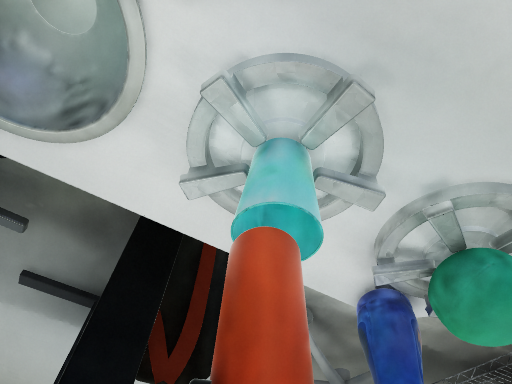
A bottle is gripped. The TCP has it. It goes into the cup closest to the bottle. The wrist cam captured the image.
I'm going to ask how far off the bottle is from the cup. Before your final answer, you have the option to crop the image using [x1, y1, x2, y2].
[150, 114, 420, 384]
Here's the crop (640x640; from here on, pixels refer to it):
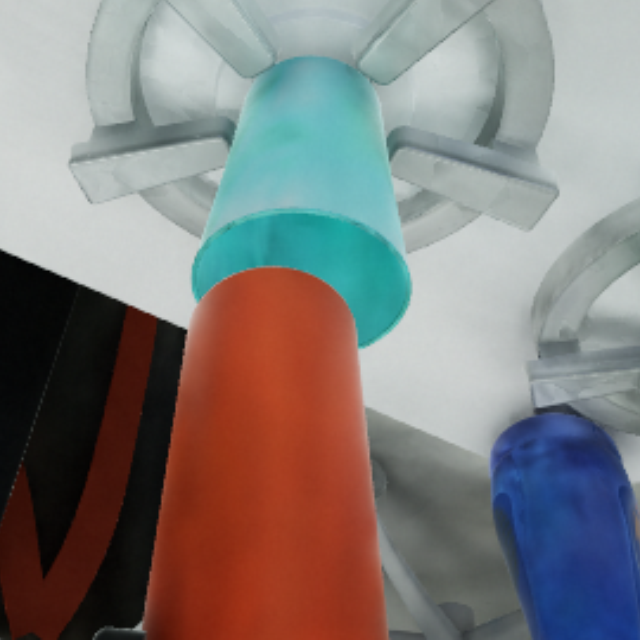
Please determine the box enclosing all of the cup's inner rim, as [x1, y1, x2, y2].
[197, 214, 404, 355]
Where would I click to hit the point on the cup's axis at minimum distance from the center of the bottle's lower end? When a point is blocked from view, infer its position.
(296, 334)
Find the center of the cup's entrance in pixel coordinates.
(299, 290)
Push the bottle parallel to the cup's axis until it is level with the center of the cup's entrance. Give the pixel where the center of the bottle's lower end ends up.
(275, 290)
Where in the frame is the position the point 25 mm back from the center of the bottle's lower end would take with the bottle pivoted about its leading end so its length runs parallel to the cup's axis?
(261, 439)
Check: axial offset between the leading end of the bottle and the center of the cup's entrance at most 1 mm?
No
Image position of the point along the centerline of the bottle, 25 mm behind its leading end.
(273, 419)
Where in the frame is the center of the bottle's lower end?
(271, 333)
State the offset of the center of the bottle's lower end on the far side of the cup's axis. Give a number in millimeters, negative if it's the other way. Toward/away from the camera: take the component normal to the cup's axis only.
+0.6
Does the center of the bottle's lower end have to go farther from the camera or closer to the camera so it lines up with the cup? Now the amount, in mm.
0.6 mm closer
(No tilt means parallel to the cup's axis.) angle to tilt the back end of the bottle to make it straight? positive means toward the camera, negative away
-14°
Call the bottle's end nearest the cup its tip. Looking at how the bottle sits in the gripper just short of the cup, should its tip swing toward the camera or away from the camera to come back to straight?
Its tip should swing 14° toward the camera.
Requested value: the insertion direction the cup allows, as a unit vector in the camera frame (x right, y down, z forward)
[0.10, -0.65, 0.76]
